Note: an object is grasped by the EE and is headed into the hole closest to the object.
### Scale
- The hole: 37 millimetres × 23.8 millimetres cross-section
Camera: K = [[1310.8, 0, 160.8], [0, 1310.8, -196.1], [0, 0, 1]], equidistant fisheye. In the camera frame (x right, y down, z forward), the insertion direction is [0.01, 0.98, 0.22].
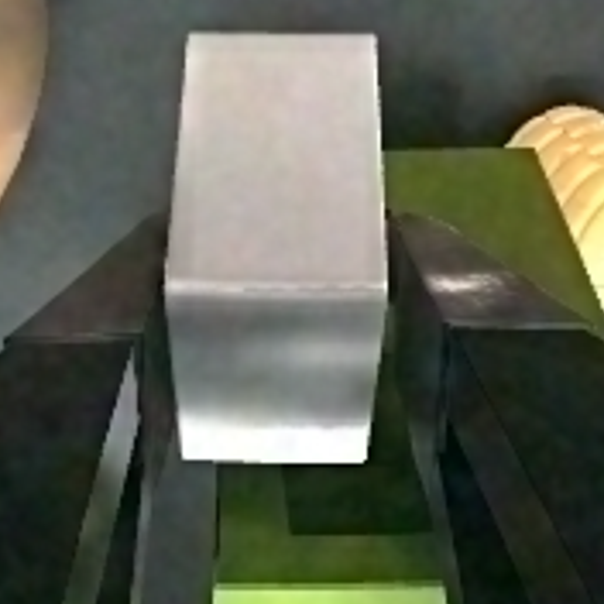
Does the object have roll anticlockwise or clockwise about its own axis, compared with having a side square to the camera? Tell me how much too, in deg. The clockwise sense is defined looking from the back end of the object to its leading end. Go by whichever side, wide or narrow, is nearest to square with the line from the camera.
clockwise, 1°
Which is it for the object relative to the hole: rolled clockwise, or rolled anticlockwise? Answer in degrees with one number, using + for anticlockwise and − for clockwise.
-2
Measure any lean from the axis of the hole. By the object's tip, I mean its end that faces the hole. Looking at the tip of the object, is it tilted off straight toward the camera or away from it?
Away
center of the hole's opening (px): [374, 436]
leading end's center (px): [277, 338]
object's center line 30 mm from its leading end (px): [279, 189]
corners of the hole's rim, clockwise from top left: [278, 353], [447, 351], [487, 530], [284, 535]
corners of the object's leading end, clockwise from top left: [200, 223], [360, 225], [365, 467], [181, 463]
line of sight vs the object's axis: 32°
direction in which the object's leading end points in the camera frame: [0.06, 0.82, 0.57]
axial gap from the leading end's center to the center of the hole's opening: 16.4 mm
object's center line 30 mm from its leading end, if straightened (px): [286, 121]
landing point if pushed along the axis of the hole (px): [272, 439]
